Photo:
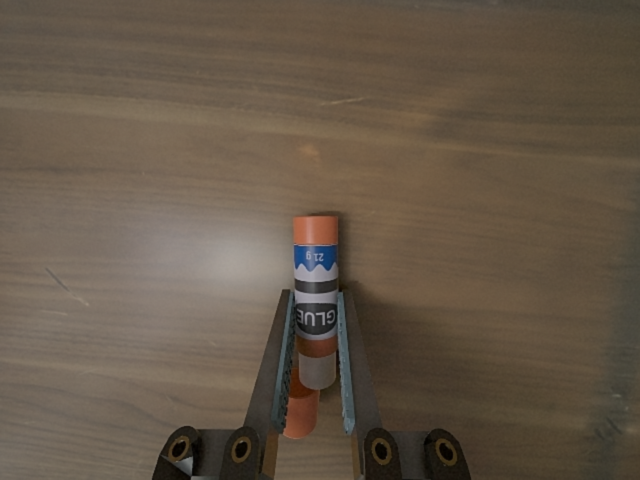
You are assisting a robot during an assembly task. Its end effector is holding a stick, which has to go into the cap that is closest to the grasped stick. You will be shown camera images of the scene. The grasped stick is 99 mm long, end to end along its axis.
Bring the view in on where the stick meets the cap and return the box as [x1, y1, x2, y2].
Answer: [220, 280, 410, 470]
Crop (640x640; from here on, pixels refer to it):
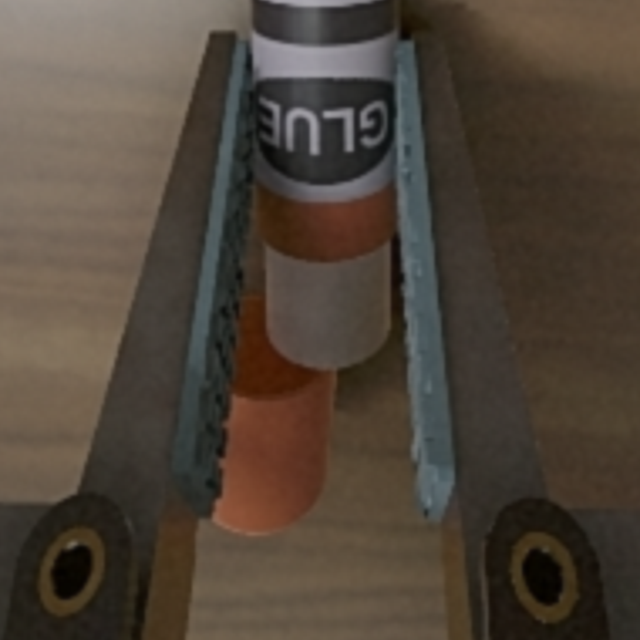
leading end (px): [328, 321]
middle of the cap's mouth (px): [267, 341]
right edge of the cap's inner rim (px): [331, 346]
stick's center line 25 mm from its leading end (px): [326, 191]
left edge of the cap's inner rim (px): [203, 337]
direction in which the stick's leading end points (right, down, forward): [0.01, 1.00, 0.08]
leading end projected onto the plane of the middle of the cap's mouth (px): [327, 338]
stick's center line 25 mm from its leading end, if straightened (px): [338, 191]
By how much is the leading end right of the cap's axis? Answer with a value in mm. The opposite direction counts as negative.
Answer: 10.9
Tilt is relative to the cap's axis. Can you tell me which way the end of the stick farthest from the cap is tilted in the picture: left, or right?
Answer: Left
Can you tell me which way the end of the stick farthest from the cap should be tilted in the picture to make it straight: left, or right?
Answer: Right
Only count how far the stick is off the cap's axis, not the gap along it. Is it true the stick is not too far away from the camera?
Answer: No
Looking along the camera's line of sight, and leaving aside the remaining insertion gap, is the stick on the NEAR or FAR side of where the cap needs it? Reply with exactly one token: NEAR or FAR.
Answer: FAR
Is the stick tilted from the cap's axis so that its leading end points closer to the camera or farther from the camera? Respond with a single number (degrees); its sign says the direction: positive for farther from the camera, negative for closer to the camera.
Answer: 1
